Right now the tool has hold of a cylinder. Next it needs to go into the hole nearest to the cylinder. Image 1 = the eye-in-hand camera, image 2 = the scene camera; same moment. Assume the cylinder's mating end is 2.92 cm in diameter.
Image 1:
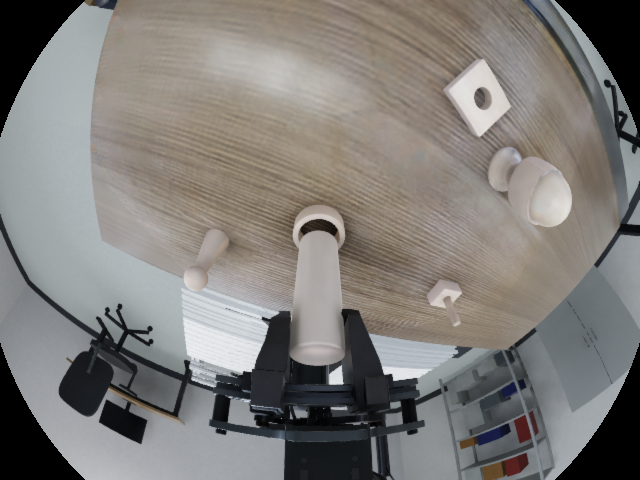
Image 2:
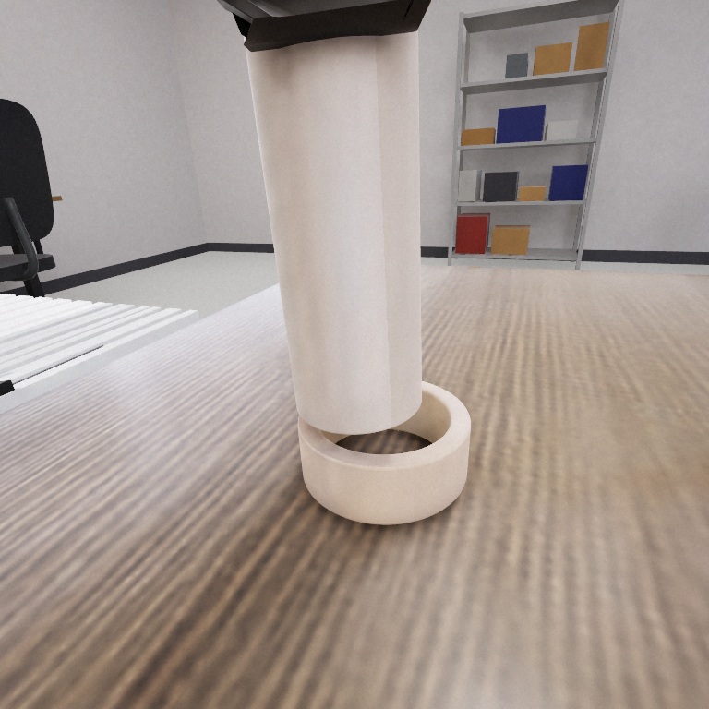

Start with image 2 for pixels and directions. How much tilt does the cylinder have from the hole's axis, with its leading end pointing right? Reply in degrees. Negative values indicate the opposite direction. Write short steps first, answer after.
Leading end at (359, 399)
50 mm back along its center line: (340, 168)
If it were straight, that would be at (350, 168)
The difference has a component of 9.4 px left
At about 5.28 px/mm, that's 9.4 / 5.28 = 1.8 mm
Its rear end leans asin(1.8 / 50) = 2° that way, so its leading end points right
Final answer: 2
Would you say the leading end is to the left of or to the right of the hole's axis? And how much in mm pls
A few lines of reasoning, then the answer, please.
Leading end at (359, 399), hole at (383, 412)
Gap along the axis ≈ 3.7 mm
Pushed straight in, it lands at (359, 413)
Its miss has a component of 23.4 px left
Scale that way ≈ 4.19 px/mm
Offset = 23.4 / 4.19 = 5.6 mm
Final answer: Left, 5.6 mm
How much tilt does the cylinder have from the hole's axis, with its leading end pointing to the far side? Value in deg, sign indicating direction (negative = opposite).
0
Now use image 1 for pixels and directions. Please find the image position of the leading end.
(318, 245)
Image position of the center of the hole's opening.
(318, 236)
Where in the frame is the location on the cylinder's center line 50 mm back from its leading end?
(317, 297)
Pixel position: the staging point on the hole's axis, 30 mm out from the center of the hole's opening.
(318, 262)
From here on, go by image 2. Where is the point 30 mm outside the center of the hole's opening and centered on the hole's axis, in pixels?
(381, 289)
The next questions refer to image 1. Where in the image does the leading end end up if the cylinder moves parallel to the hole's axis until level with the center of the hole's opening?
(318, 242)
